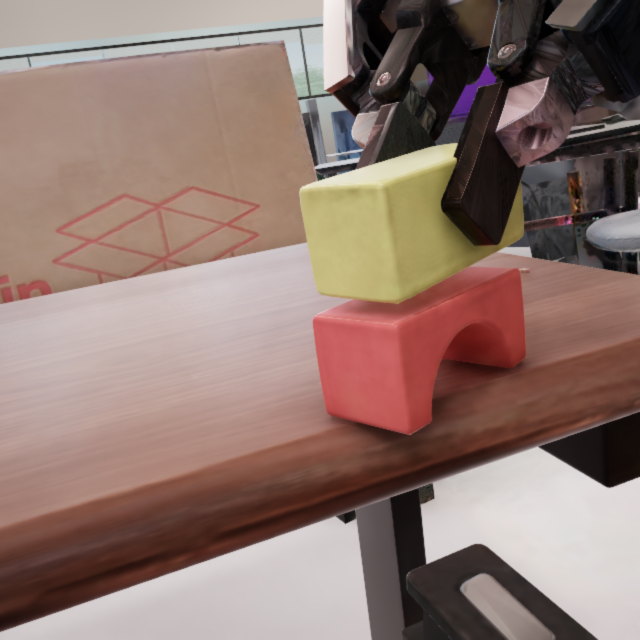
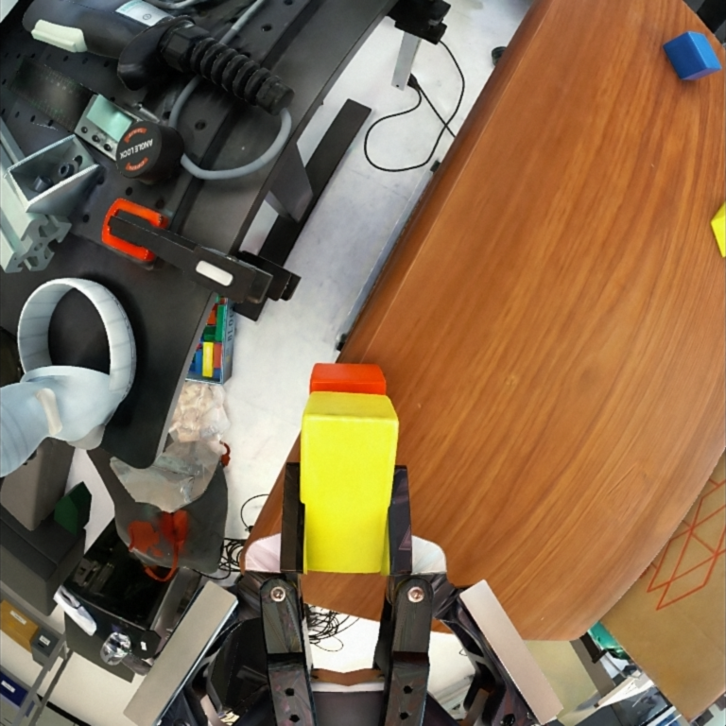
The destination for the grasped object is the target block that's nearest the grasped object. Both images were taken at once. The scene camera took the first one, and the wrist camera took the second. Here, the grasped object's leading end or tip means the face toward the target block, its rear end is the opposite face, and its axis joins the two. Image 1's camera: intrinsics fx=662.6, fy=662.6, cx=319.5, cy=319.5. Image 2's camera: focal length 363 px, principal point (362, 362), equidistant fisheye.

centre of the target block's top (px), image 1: (421, 289)
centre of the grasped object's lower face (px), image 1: (425, 265)
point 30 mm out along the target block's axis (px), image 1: (409, 181)
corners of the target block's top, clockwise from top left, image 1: (309, 315), (438, 264), (522, 266), (398, 325)
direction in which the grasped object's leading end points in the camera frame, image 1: [0.18, 0.93, 0.31]
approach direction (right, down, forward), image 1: [0.15, 0.96, 0.26]
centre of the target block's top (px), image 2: (345, 452)
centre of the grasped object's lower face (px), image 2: (345, 466)
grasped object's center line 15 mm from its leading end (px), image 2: (345, 484)
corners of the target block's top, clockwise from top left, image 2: (308, 379), (386, 381), (377, 511), (310, 510)
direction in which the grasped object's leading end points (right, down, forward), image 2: [-0.05, -0.16, 0.98]
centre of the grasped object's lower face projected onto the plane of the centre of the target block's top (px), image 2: (345, 458)
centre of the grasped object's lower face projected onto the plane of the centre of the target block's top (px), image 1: (428, 286)
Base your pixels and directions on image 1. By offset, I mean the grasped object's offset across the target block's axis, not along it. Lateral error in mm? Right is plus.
1.9 mm
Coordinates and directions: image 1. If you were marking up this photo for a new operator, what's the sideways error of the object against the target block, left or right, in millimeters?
Right, 1.9 mm
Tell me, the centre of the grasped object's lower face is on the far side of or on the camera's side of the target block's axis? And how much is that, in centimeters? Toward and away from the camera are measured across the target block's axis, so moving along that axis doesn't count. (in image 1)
0.24 cm to the far side
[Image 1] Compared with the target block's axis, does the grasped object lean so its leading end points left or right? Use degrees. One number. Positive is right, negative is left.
+1.7
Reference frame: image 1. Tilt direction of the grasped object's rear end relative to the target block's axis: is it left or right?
left
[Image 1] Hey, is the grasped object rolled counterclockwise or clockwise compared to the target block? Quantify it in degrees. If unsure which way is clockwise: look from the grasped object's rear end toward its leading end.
1.8° clockwise
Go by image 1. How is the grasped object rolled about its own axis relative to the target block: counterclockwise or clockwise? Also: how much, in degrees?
1.8° clockwise
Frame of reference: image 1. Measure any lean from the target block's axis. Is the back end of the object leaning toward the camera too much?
Yes
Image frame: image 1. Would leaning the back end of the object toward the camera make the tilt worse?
Yes
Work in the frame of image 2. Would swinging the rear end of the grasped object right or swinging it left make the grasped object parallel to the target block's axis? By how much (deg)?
0.6° right
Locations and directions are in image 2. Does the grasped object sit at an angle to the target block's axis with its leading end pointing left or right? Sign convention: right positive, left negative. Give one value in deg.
+0.6
